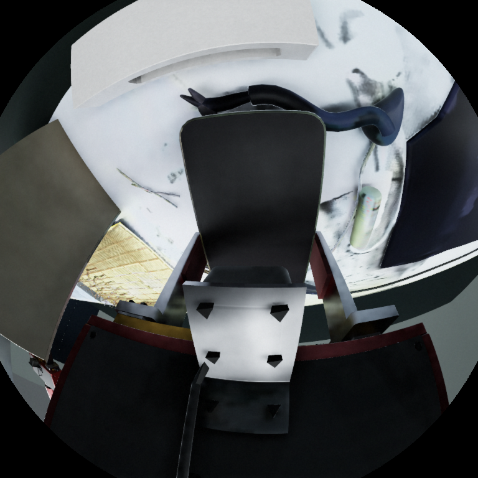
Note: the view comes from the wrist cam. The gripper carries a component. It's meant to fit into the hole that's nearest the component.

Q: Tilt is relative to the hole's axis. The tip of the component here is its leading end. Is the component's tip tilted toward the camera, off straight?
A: Yes.
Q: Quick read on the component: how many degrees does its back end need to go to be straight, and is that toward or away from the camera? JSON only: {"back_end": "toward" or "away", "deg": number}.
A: {"back_end": "toward", "deg": 2.6}
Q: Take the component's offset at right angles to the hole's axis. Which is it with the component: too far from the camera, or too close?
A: Too far from the camera, 4 mm.
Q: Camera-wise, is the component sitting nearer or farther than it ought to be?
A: farther
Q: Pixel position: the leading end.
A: (250, 111)
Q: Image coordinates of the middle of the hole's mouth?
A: (198, 60)
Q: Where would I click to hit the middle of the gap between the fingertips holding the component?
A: (257, 245)
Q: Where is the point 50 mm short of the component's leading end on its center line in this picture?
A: (255, 195)
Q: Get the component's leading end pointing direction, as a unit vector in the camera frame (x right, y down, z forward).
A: [-0.09, -0.80, -0.60]
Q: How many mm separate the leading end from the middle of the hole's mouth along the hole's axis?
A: 31 mm
